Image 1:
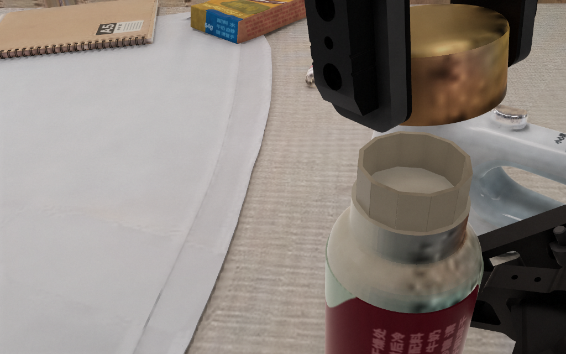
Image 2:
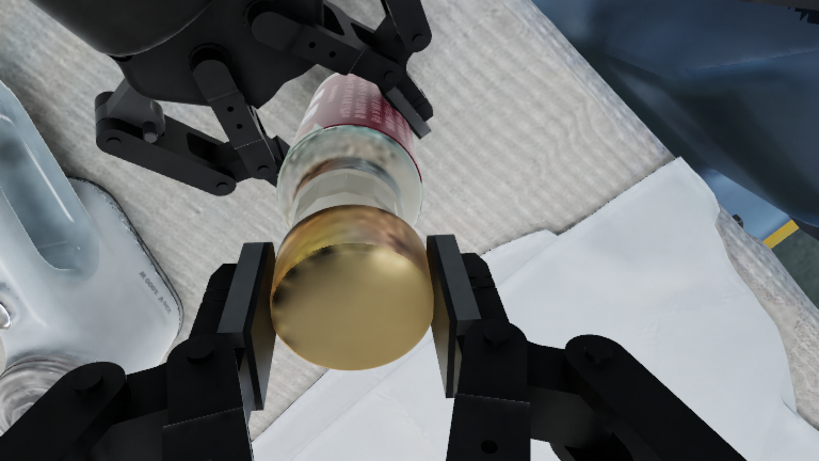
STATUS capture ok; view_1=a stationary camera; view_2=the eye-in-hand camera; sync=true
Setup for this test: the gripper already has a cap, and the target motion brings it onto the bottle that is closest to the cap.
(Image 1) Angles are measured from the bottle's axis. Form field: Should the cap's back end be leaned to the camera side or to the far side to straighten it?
The back end should be leaned 4.0° to the camera side.
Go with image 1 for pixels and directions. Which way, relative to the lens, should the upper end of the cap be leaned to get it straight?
Toward the lens
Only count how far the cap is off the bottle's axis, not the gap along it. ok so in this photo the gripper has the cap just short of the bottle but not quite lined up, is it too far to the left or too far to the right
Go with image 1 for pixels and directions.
too far to the right
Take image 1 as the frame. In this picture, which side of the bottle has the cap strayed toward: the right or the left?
It has strayed toward the right.
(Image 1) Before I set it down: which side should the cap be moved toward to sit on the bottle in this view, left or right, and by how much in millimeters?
Left, 1 millimeter
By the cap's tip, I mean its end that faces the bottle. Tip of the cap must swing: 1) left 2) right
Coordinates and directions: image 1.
1
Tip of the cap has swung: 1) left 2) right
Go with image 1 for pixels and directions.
2
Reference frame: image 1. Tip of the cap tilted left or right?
Right
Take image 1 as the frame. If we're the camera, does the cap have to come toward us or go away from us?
away from us
